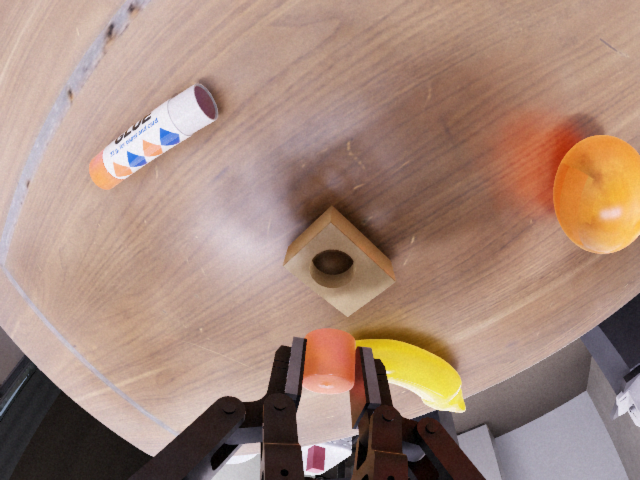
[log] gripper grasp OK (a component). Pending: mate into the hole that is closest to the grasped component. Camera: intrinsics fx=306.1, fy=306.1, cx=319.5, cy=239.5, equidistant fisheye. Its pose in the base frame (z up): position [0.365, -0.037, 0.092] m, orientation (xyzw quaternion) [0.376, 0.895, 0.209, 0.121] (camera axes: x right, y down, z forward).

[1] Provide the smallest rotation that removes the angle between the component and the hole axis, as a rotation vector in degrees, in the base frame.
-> [7, -10, 0]
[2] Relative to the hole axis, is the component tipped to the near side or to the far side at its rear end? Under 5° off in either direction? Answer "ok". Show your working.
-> If it were straight, the component would be seen about 47° from end-on
It's seen about 59° from end-on
Its rear end leans 59 - 47 = 12° to the far side, so its leading end points to the near side
Final answer: far side
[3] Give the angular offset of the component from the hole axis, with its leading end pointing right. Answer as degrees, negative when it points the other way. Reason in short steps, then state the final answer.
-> Leading end at (329, 342)
20 mm back along its center line: (327, 376)
If it were straight, that would be at (328, 372)
The difference has a component of 0.9 px left
At about 2.08 px/mm, that's 0.9 / 2.08 = 0.4 mm
Its rear end leans asin(0.4 / 20) = 1° that way, so its leading end points right
Final answer: +1
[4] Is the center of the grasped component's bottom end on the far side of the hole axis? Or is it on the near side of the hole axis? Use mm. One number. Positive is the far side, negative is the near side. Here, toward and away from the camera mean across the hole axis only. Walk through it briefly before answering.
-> Leading end at (329, 342), hole at (332, 269)
Gap along the axis ≈ 44.2 mm
Pushed straight in, it lands at (332, 291)
Its miss has a component of 22.2 px to the far side
Scale that way ≈ 1.31 px/mm
Offset = 22.2 / 1.31 = 16.9 mm
Final answer: +16.9
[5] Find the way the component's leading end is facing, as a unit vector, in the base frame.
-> [-0.17, -0.13, -0.98]
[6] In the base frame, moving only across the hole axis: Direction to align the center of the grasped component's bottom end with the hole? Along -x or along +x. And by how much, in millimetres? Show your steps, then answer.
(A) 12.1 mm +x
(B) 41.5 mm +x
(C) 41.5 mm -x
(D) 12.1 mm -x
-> Move right ≈ -0.4 mm, along [-0.68, 0.73, 0.00]
Move to the far side ≈ -17.0 mm, along [0.73, 0.68, 0.00]
x: -0.4 × -0.68 + -17.0 × 0.73 = -12.1 mm
Final answer: D
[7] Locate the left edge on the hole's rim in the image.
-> (309, 268)
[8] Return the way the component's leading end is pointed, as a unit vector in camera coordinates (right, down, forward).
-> [0.08, -0.64, 0.76]
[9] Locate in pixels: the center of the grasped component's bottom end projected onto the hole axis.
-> (330, 318)
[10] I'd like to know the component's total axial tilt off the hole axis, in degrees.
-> 12°
